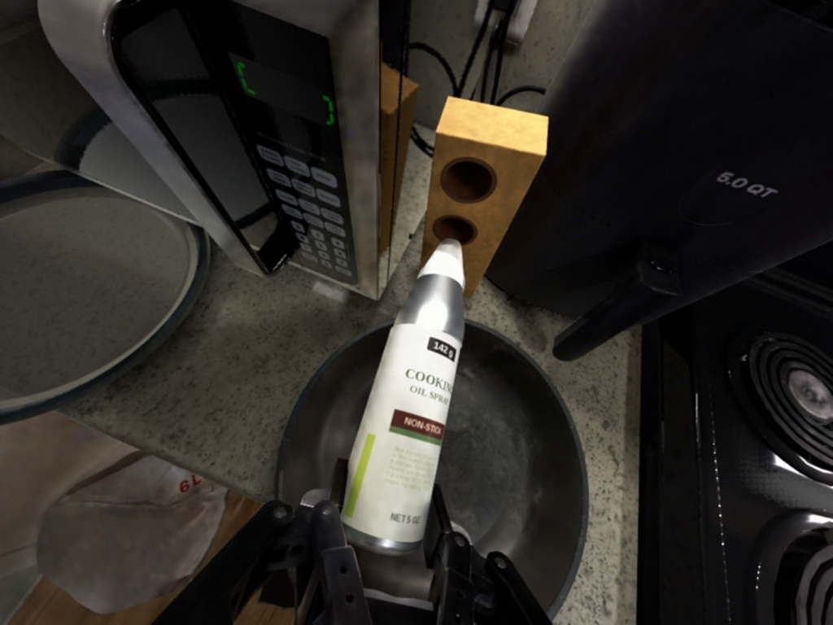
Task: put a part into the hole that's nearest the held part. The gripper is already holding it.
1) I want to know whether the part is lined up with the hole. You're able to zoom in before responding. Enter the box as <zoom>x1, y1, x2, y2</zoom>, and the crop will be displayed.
<zoom>340, 160, 600, 420</zoom>
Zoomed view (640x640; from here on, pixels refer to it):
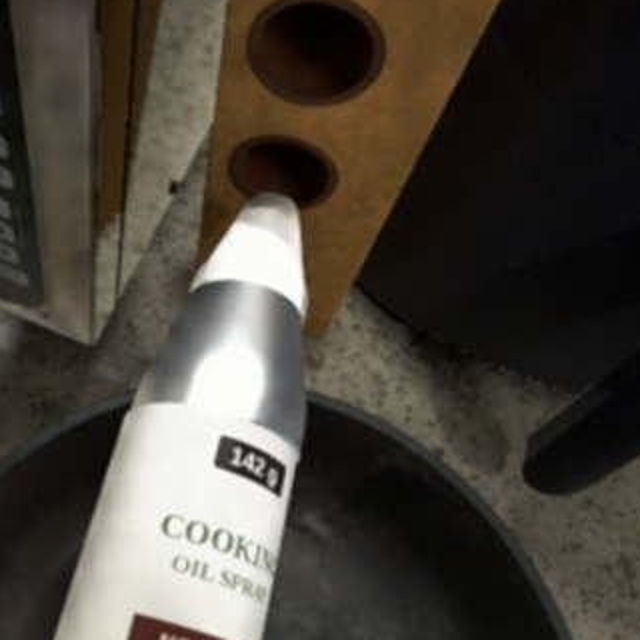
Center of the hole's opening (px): (281, 175)
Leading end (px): (273, 205)
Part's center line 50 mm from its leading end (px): (243, 322)
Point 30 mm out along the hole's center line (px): (267, 236)
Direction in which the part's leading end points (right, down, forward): [0.25, -0.87, 0.42]
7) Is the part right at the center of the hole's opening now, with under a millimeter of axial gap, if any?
No
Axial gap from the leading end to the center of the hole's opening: 23.0 mm
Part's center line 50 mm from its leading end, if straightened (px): (245, 323)
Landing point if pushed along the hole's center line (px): (285, 158)
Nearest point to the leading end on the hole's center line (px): (270, 221)
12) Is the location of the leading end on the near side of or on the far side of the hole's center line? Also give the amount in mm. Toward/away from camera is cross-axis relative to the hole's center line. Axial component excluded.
Near side, 9.0 mm
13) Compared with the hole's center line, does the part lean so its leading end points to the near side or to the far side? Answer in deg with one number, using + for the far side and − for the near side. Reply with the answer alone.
0
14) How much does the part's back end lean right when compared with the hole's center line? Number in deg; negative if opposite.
-1
